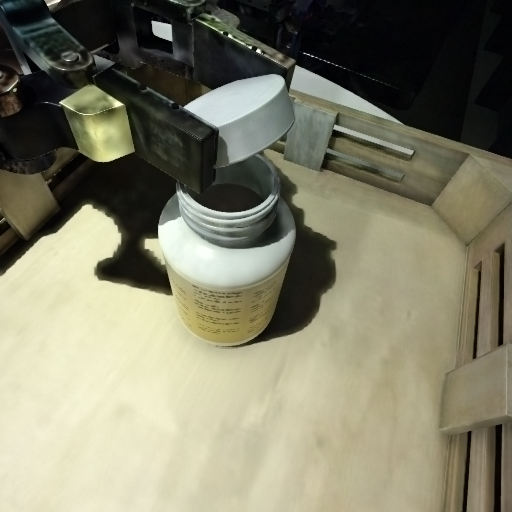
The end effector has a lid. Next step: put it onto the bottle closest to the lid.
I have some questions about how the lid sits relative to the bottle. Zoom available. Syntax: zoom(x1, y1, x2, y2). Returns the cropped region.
zoom(130, 100, 350, 320)
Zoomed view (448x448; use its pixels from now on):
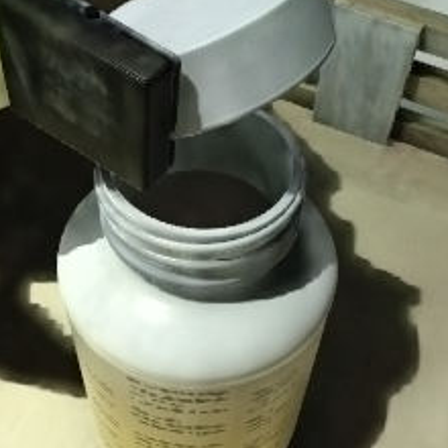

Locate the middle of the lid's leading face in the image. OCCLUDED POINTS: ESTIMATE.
(218, 73)

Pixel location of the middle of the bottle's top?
(204, 160)

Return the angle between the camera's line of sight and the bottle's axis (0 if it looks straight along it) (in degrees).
46°

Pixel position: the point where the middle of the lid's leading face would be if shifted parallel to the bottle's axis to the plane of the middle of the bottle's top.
(216, 127)

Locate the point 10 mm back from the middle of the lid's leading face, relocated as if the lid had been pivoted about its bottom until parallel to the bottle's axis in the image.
(220, 18)

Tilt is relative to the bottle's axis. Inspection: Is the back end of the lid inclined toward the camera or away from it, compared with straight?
The back end is inclined 15° away from the camera.

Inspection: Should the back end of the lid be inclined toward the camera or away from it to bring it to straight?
The back end should be inclined 15° toward the camera.

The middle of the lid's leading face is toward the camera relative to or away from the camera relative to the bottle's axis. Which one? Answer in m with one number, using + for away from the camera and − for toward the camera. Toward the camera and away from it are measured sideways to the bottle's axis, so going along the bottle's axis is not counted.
0.0085

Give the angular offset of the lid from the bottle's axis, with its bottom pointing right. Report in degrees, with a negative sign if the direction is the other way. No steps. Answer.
23

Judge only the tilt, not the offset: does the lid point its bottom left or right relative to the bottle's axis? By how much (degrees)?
Right, 23°

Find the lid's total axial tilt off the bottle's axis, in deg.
28°
